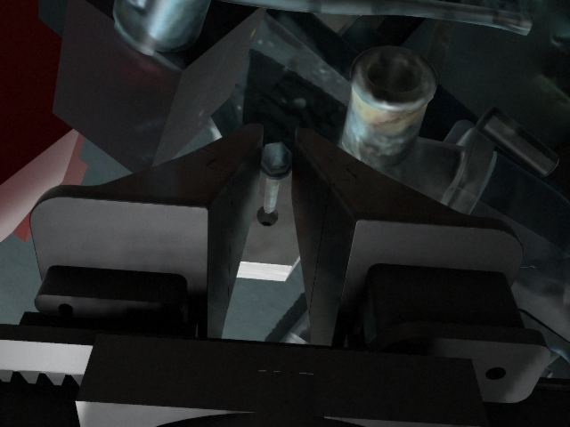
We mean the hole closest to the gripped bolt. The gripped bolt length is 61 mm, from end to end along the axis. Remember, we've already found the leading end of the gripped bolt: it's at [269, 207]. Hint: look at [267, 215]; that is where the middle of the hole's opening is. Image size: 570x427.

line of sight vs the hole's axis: 13 degrees
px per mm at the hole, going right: 2.5
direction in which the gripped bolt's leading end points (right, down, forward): [-0.05, 0.23, 0.97]
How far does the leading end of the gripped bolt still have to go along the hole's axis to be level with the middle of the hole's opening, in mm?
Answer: Can't tell exactly when looking along the axis: roughly 0 to 26 mm. A look from the side would settle it.
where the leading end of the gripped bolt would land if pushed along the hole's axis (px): [267, 219]
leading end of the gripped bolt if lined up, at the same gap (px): [269, 202]
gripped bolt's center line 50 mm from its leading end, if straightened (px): [275, 167]
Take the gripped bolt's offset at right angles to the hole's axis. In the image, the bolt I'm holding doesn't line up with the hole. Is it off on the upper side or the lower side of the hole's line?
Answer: lower
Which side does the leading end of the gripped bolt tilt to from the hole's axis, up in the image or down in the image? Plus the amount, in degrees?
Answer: 0 degrees
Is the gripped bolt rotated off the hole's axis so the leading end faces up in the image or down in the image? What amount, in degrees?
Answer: 0 degrees
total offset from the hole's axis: 1.7 mm
